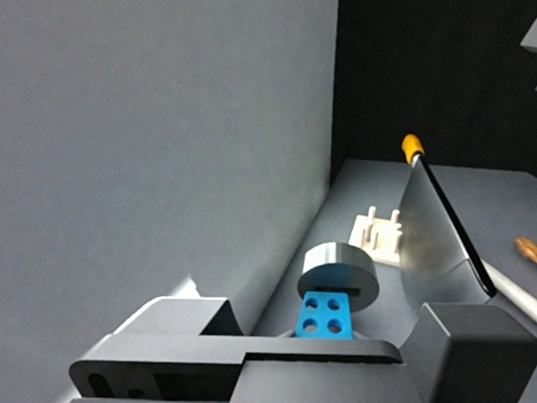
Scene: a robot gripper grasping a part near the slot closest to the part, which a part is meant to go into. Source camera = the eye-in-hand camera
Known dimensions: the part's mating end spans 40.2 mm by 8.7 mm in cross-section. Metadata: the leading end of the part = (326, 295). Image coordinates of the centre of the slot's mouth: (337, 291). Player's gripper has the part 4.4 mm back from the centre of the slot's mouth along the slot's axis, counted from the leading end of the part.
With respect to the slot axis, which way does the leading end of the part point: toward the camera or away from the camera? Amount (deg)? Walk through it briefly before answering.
Leading end at (326, 295)
30 mm back along its center line: (324, 325)
If it were straight, that would be at (324, 328)
The difference has a component of 2.8 px toward the camera
At about 0.65 px/mm, that's 2.8 / 0.65 = 4.3 mm
Its tail end leans asin(4.3 / 30) = 8° that way, so its leading end points away from the camera
Answer: away, 8 deg
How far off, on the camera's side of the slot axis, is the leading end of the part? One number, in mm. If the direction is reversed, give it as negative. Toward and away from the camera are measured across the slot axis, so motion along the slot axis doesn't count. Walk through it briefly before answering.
Leading end at (326, 295), slot at (337, 291)
Gap along the axis ≈ 4.4 mm
Pushed straight in, it lands at (326, 291)
Its miss has a component of 0.1 px toward the camera
Scale that way ≈ 0.65 px/mm
Offset = 0.1 / 0.65 = 0.2 mm
Answer: 0.2
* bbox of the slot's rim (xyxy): [313, 286, 362, 296]
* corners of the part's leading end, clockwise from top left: (306, 291), (346, 292), (346, 299), (306, 297)
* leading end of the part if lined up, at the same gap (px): (337, 295)
